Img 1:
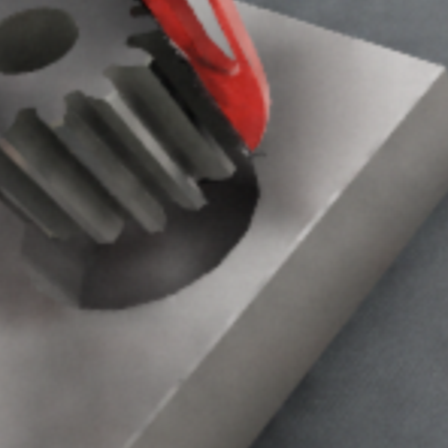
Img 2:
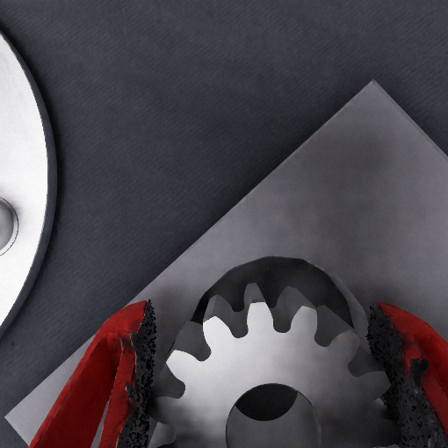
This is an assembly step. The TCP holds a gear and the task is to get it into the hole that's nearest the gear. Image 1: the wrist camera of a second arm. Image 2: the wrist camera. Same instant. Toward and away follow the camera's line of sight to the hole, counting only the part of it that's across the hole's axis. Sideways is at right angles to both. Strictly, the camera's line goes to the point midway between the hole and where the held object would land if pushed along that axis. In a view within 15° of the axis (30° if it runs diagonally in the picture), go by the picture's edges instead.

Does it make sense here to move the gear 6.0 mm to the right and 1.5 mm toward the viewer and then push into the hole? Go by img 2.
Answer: No. Tilt the gear's rear end 2.0 degrees to the right, pivoting on its leading end. Then make that move, and guide it straight in.
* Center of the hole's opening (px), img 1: [141, 214]
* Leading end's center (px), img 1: [129, 155]
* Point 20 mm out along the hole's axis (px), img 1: [64, 138]
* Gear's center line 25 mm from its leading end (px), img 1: [32, 44]
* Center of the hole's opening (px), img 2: [279, 352]
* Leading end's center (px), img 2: [263, 383]
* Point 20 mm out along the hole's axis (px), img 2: [293, 379]
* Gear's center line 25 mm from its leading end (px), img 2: [273, 431]
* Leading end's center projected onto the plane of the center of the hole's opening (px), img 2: [259, 369]
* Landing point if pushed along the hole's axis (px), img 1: [164, 192]
